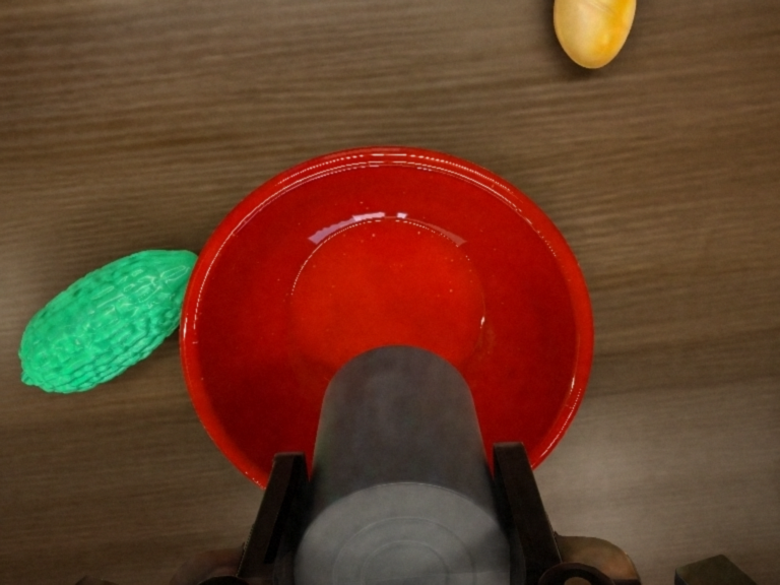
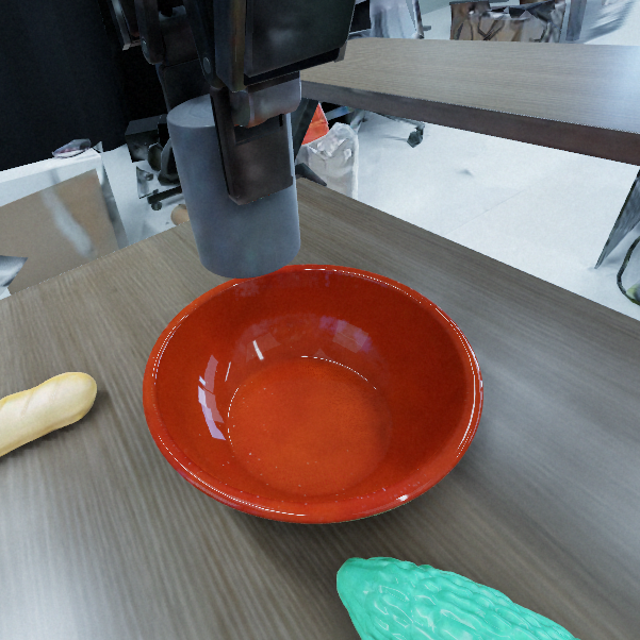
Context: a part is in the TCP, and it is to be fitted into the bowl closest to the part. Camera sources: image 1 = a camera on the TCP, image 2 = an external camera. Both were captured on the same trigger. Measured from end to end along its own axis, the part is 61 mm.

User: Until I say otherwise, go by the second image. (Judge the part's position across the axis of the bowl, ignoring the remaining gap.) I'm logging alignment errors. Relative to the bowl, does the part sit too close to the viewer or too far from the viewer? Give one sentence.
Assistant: It sits too close to the viewer.
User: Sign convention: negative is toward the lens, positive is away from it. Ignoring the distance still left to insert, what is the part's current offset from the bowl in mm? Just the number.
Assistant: -2.8
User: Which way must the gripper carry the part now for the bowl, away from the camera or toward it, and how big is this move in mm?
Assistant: Away from the camera, 2.8 mm.
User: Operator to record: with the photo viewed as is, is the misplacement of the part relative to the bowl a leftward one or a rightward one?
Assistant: Leftward
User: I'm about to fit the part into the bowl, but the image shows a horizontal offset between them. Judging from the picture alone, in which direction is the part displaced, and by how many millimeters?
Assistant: Left, 14.8 mm.
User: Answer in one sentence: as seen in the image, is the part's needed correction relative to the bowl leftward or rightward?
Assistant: Its needed correction is rightward.
